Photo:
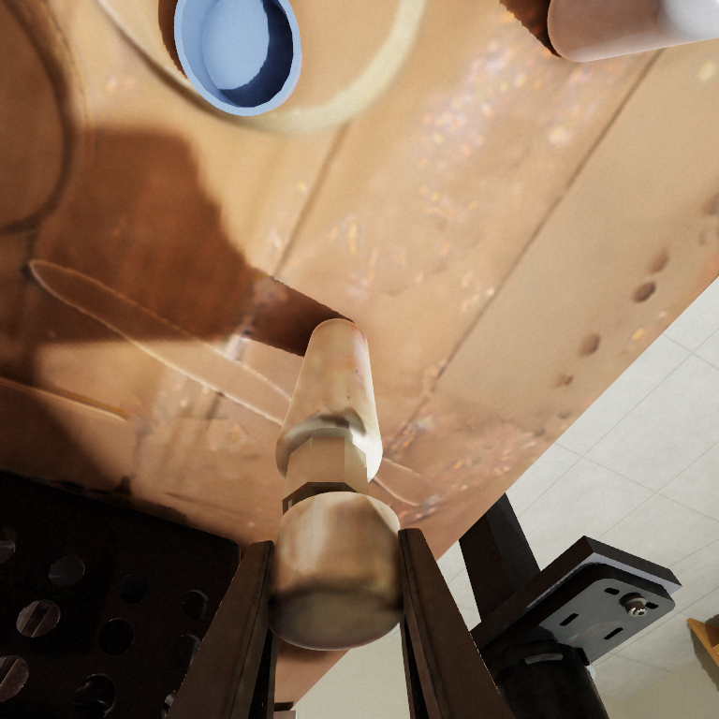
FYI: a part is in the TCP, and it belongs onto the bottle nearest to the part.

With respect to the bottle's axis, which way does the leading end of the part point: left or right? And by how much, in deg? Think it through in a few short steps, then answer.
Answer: Leading end at x=339, y=527
20 mm back along its center line: x=336, y=620
If it were straight, that would be at x=338, y=616
The difference has a component of 2.1 px left
At about 5.28 px/mm, that's 2.1 / 5.28 = 0.4 mm
Its rear end leans asin(0.4 / 20) = 1° that way, so its leading end points right
Answer: Right, 1°
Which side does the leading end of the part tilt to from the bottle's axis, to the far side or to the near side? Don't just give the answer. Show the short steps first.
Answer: Leading end at x=339, y=527
20 mm back along its center line: x=336, y=620
If it were straight, that would be at x=338, y=616
The difference has a component of 4.6 px to the far side
At about 2.98 px/mm, that's 4.6 / 2.98 = 1.5 mm
Its rear end leans asin(1.5 / 20) = 4° that way, so its leading end points to the near side
Answer: Near side
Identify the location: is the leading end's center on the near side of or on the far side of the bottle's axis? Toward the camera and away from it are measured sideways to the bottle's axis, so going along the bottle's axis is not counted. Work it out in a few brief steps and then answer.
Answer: Leading end at x=339, y=527, bottle at x=325, y=512
Gap along the axis ≈ 6.3 mm
Pushed straight on, it lands at x=339, y=505
Its miss has a component of 7.5 px to the near side
Scale that way ≈ 2.83 px/mm
Offset = 7.5 / 2.83 = 2.7 mm
Answer: Near side
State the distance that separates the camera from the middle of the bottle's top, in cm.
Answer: 10.8 cm
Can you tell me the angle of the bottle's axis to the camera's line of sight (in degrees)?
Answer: 50°
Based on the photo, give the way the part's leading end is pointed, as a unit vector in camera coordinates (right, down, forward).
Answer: [-0.01, -0.55, 0.83]
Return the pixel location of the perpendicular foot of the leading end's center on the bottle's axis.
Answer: x=324, y=534
